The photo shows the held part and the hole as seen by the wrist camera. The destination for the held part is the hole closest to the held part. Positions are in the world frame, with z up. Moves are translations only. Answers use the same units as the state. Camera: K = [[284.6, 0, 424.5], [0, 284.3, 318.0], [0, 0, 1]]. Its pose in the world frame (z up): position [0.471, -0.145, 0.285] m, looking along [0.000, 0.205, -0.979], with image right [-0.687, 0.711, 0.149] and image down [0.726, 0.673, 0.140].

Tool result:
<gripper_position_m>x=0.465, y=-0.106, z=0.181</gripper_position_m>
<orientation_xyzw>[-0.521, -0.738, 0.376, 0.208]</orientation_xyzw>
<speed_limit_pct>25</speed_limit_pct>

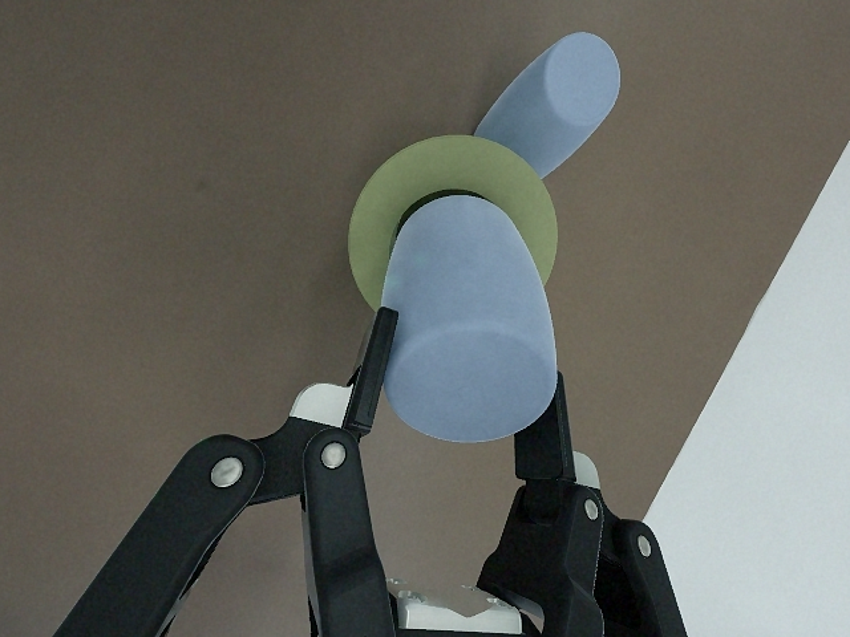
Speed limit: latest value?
25%
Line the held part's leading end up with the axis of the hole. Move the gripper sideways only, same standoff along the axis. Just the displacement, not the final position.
x=0.001, y=-0.003, z=0.000
